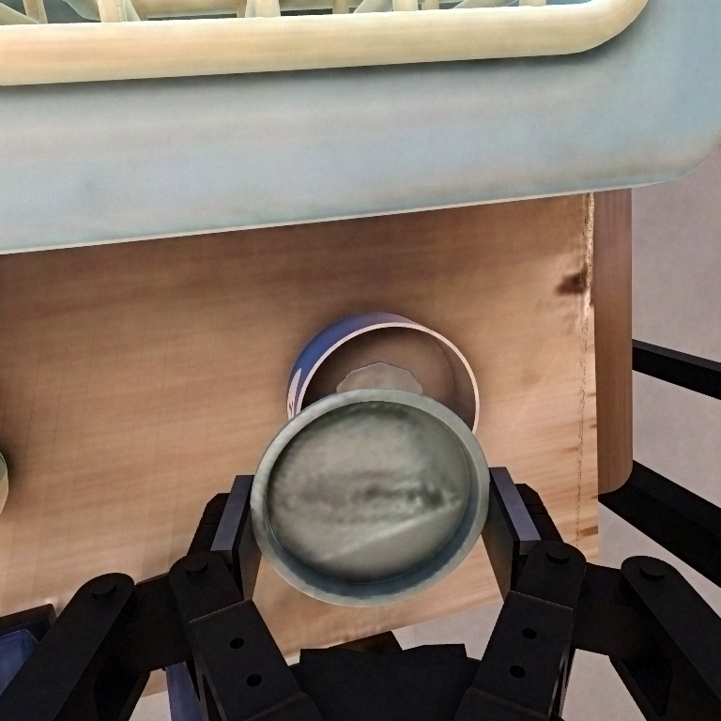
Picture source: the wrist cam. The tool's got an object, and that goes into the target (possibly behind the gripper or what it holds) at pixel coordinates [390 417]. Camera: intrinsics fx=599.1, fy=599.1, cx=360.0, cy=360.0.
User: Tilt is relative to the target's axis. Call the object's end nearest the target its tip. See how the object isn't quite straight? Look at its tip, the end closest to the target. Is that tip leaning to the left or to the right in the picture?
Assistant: Right
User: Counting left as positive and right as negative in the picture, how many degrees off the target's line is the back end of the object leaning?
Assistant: 7°
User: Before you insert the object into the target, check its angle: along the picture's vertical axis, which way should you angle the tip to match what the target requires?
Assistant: Down
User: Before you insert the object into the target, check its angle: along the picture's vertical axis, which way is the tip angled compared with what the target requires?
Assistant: Up
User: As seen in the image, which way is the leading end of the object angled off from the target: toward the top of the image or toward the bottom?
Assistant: top
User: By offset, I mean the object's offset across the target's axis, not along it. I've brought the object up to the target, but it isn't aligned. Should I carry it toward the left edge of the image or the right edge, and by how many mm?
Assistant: The right edge, 13.9 mm
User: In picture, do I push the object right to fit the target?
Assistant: Yes
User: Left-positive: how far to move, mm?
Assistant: -13.9 mm
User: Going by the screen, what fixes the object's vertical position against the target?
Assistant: Bring it higher
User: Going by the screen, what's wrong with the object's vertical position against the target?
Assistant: It's low
